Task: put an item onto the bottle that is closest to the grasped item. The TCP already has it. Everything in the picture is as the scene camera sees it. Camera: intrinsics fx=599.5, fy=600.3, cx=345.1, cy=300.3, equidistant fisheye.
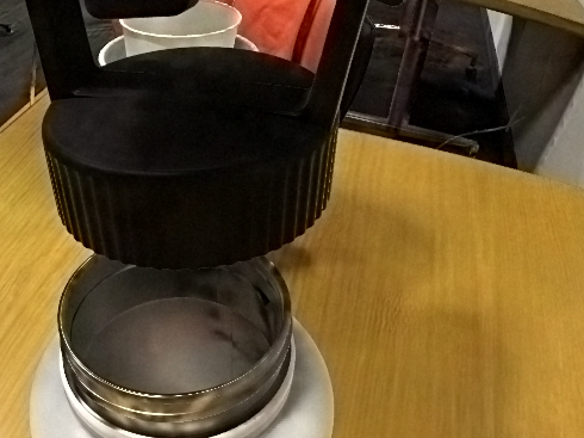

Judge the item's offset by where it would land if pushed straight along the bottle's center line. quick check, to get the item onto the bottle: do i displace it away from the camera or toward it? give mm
toward the camera, 20.1 mm
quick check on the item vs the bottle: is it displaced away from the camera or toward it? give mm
away from the camera, 20.1 mm
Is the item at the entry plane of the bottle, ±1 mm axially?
No
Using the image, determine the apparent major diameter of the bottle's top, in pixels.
236
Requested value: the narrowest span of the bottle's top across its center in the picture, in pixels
174
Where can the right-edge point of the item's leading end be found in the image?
[328, 174]
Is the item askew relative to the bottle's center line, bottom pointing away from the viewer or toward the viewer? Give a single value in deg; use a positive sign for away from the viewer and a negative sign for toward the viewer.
-1.3
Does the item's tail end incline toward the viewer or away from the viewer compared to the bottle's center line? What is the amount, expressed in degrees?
1.3° away
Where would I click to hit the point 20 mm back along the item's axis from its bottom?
[189, 108]
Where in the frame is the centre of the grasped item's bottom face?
[193, 181]
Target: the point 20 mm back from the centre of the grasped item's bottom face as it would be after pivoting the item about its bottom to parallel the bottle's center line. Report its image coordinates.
[193, 109]
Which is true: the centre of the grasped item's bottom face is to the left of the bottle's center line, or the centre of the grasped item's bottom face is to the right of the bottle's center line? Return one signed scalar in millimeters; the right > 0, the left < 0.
6.0
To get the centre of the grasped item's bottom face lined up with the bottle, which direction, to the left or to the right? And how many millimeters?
6.0 mm left
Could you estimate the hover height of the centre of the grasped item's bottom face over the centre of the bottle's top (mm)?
20.7
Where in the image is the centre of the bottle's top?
[173, 300]
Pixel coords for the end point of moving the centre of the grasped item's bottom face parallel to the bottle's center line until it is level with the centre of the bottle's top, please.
[194, 245]
